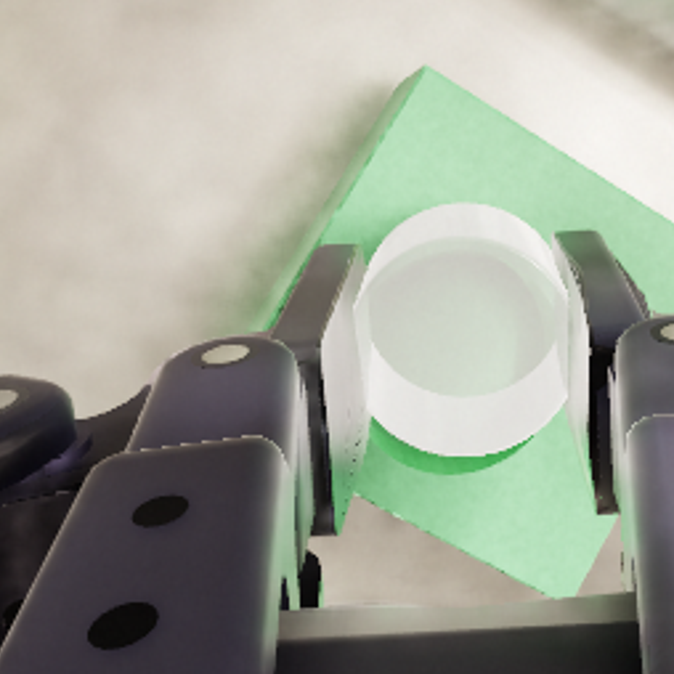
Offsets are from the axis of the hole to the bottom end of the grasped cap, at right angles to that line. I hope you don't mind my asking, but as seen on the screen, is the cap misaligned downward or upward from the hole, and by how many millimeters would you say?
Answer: Upward, 9.8 mm
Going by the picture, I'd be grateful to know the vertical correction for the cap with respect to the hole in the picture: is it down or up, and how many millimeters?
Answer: Down, 9.8 mm
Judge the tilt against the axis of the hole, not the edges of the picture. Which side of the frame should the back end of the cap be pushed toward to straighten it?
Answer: Right
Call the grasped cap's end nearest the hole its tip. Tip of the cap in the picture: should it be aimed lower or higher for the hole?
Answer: lower
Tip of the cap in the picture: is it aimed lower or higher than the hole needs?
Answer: higher
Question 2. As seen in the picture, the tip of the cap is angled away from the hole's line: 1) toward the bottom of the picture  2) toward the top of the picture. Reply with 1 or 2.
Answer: 2
